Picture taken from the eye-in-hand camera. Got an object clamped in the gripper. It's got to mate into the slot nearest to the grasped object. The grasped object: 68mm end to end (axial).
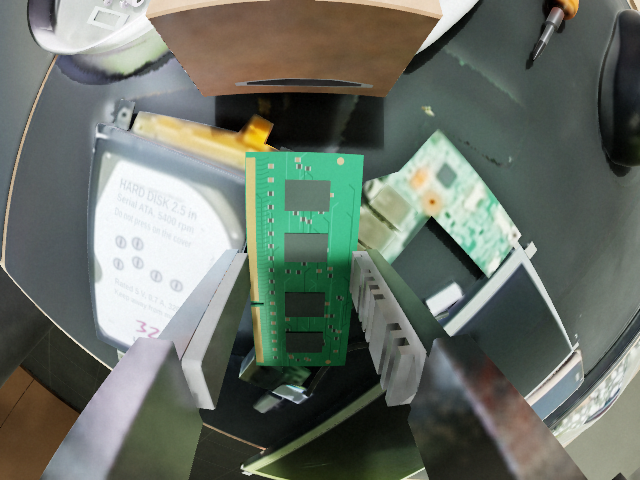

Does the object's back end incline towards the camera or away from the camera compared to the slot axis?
away

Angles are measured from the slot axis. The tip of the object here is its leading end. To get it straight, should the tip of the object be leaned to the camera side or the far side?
Lean it 15° to the far side.

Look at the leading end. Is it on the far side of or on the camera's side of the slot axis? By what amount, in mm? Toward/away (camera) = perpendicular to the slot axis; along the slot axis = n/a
far side, 0.4 mm

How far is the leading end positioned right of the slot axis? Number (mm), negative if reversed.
0.4
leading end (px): (304, 152)
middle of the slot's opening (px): (304, 82)
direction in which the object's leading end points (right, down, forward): [0.04, -0.95, -0.30]
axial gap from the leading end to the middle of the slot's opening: 19.9 mm
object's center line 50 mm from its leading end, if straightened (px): (305, 345)
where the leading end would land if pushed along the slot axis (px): (305, 83)
